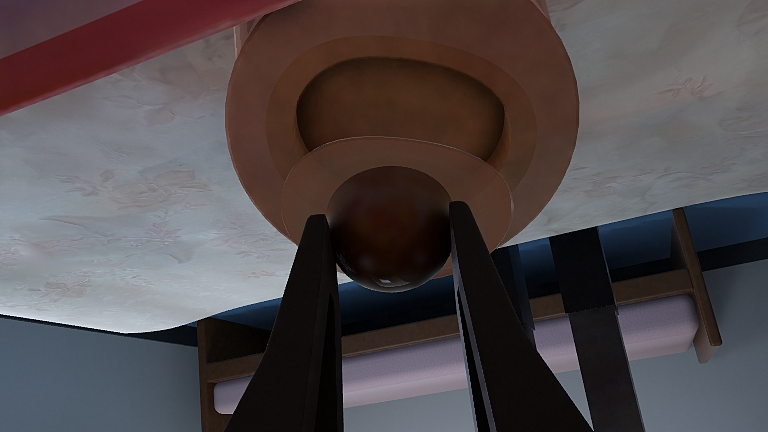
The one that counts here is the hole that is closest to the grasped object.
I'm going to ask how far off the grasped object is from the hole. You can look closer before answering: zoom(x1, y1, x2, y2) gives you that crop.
zoom(160, 0, 540, 380)
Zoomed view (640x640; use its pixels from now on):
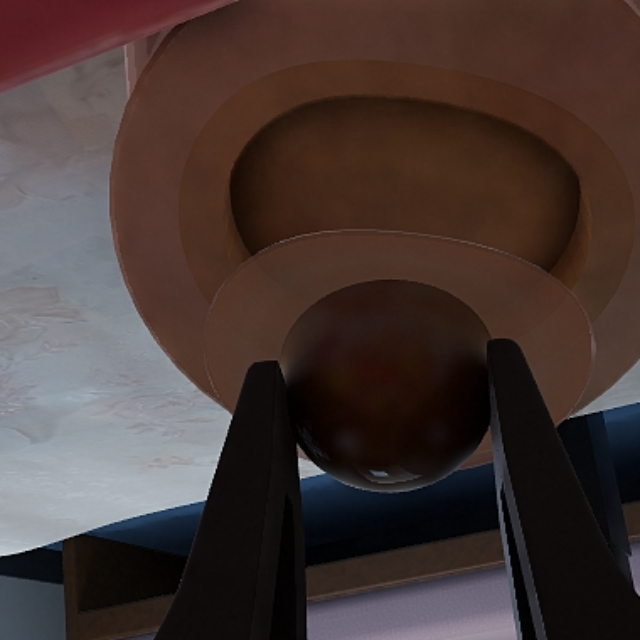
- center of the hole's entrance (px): (407, 231)
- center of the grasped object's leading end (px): (400, 353)
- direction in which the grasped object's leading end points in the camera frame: [-0.02, -0.63, 0.78]
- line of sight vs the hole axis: 27 degrees
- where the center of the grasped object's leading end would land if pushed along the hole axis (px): (396, 269)
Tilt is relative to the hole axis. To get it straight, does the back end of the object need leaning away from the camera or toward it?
Toward the camera
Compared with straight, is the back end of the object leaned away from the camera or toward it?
Away from the camera
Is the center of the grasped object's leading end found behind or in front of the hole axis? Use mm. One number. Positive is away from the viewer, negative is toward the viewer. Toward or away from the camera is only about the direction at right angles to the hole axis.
6.1
